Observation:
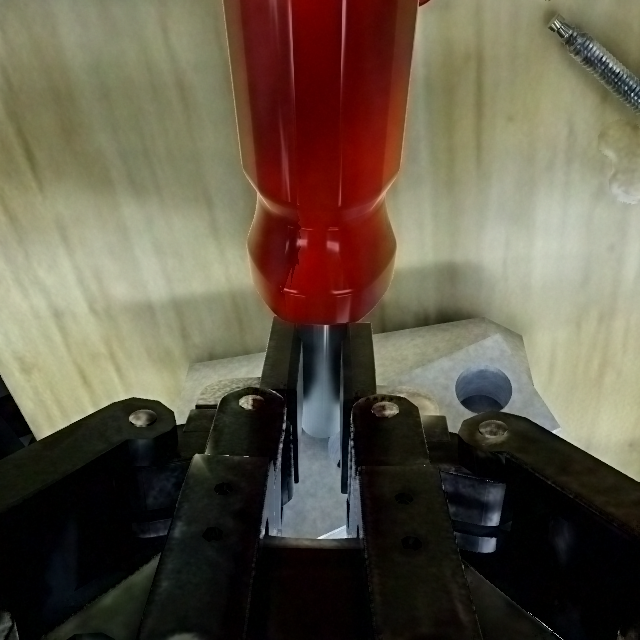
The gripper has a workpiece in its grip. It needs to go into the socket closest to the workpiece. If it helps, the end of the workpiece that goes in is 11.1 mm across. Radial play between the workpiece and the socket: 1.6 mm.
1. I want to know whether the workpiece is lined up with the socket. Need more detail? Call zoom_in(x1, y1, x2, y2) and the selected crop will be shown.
zoom_in(200, 280, 420, 500)
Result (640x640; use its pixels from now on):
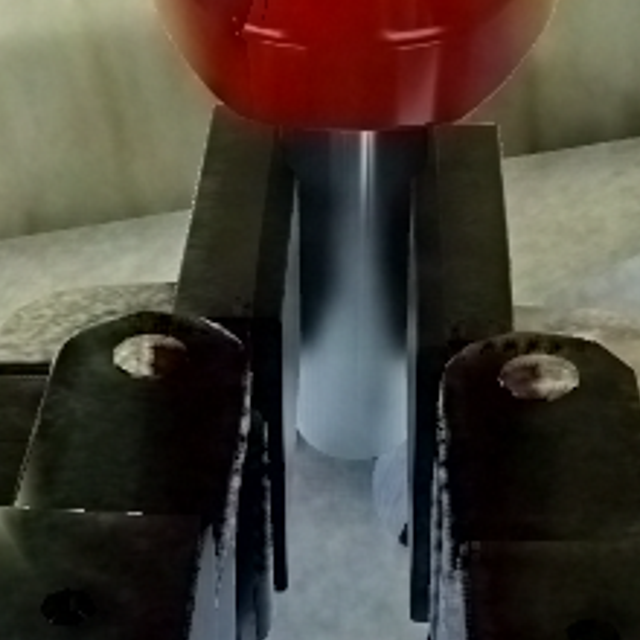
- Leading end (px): (355, 409)
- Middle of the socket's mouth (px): (454, 481)
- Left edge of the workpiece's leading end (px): (293, 421)
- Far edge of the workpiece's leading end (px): (340, 359)
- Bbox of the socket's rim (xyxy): [372, 405, 536, 560]
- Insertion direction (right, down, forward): [0.13, 0.53, 0.84]
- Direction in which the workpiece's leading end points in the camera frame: [0.00, 0.67, 0.74]
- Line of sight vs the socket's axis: 23.0°
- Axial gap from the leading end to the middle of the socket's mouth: 2.6 mm
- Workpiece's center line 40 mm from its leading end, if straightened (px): (282, 179)
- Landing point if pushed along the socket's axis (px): (359, 422)

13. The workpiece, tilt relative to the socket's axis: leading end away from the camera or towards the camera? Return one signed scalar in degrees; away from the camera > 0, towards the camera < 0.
-7.9

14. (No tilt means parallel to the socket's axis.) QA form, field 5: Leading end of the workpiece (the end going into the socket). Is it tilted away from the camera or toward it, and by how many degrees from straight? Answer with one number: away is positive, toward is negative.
-7.9°

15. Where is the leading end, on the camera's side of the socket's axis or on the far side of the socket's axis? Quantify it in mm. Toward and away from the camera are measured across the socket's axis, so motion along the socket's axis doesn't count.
Far side, 7.8 mm

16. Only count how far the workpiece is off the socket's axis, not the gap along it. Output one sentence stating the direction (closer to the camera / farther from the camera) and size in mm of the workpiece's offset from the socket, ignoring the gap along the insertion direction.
The workpiece is 7.8 mm farther from the camera.

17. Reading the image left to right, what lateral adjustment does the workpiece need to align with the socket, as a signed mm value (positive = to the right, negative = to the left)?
+6.6 mm

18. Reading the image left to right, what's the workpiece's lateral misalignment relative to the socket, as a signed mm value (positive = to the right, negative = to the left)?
-6.6 mm

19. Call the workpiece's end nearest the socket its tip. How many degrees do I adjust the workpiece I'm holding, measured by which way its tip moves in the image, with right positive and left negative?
9.5°

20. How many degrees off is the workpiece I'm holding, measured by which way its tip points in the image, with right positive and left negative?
-9.5°
